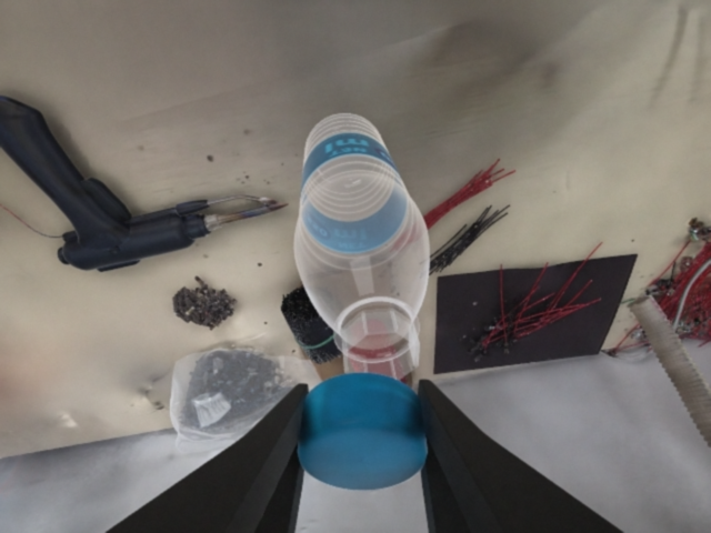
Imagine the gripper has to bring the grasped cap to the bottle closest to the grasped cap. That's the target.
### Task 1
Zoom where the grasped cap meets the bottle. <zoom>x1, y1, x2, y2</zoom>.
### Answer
<zoom>210, 250, 480, 520</zoom>
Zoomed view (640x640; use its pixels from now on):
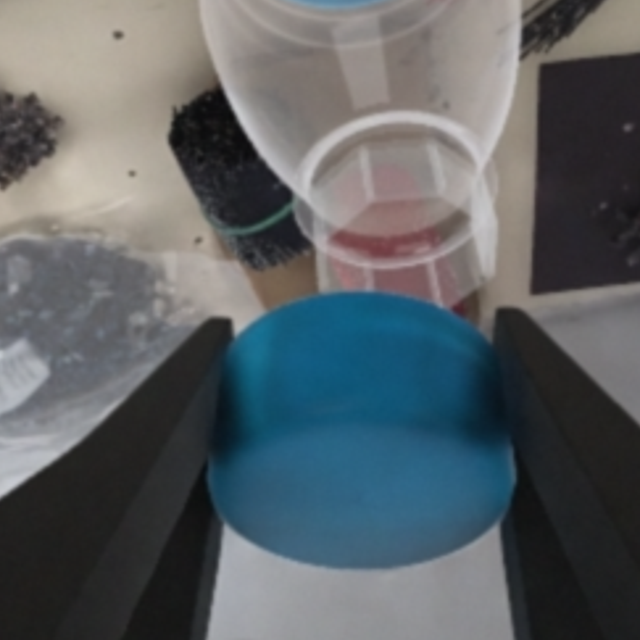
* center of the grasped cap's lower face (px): (360, 381)
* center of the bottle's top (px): (406, 258)
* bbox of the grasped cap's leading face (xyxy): [220, 288, 501, 458]
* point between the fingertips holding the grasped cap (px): (361, 354)
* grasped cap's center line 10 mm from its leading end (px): (360, 463)
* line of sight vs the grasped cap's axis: 56 deg
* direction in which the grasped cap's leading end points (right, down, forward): [0.01, -0.58, 0.82]
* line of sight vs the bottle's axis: 48 deg
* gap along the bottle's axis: 22.5 mm
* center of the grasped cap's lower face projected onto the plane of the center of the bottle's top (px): (344, 238)
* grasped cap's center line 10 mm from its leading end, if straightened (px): (369, 461)
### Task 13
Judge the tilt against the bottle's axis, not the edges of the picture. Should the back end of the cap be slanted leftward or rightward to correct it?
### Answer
It should be slanted rightward.
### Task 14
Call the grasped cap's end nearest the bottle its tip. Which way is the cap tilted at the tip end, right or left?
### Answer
Right
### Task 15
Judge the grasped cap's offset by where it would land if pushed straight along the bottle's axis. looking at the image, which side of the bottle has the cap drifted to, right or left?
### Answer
left
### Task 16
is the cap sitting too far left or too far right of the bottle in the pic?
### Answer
too far left
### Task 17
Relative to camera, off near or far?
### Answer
Near
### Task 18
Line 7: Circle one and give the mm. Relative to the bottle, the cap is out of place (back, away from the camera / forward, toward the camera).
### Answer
Forward, toward the camera, 5.7 mm
